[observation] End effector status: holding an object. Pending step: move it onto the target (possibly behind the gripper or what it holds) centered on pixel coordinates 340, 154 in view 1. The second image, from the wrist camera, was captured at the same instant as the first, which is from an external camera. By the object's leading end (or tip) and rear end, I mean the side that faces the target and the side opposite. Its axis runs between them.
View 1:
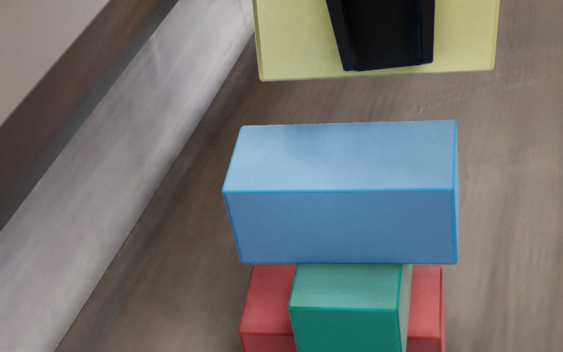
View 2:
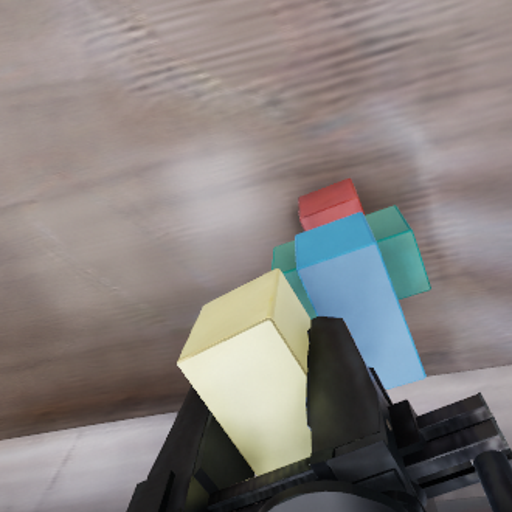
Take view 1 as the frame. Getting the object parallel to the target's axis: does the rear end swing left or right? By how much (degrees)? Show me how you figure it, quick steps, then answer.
Leading end at [372, 48]
10 mm back along its center line: [372, 16]
If it were straight, that would be at [369, 16]
The difference has a component of 3.2 px right
At about 3.79 px/mm, that's 3.2 / 3.79 = 0.8 mm
Its rear end leans asin(0.8 / 10) = 5° that way, so its leading end points left
Answer: 5° left
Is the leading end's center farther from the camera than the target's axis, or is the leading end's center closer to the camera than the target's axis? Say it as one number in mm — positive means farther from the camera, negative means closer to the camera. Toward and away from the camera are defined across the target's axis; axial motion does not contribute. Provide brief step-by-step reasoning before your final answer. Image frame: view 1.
View 1: leading end at [372, 48], target at [340, 154]
View 2: leading end at [288, 362], target at [364, 326]
Let g be the gap along the axis, d the offset away from view 1's camera, and s the offset to the right in view 1
s ≈ 12.1 mm
In view 1 it looks 27.3 mm out along the axis: 0.78 g + 0.63 d - 0.02 s = 27.3
In view 2 it looks -26.2 mm across the axis (right is positive): -0.96 d - 0.28 s = -26.2
Solving: g = 16.1 mm, d = 23.8 mm
Answer: 23.8
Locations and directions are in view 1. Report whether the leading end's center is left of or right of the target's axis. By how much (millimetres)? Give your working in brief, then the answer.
Leading end at [372, 48], target at [340, 154]
Gap along the axis ≈ 16.2 mm
Pushed straight on, it lands at [377, 96]
Its miss has a component of 44.1 px right
Scale that way ≈ 3.66 px/mm
Offset = 44.1 / 3.66 = 12.0 mm
Answer: 12.0 mm right
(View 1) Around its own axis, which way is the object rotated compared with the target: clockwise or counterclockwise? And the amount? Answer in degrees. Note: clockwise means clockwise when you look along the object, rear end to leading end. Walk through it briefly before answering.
Across its leading end, its midline runs from [261, 53] to [485, 43]
Matched to the target, that would run from [262, 45] to [487, 51]
So it's rolled about 8° counterclockwise
Answer: 8° counterclockwise
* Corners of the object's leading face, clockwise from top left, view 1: [262, 26], [478, 16], [494, 72], [259, 83]
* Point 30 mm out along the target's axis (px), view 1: [326, 60]
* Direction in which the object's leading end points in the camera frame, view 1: [0.07, 0.76, 0.65]
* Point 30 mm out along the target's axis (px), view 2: [380, 391]
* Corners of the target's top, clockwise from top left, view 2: [294, 268], [377, 240], [428, 379], [353, 400]
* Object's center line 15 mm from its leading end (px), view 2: [286, 394]
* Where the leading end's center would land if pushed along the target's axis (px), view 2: [288, 330]
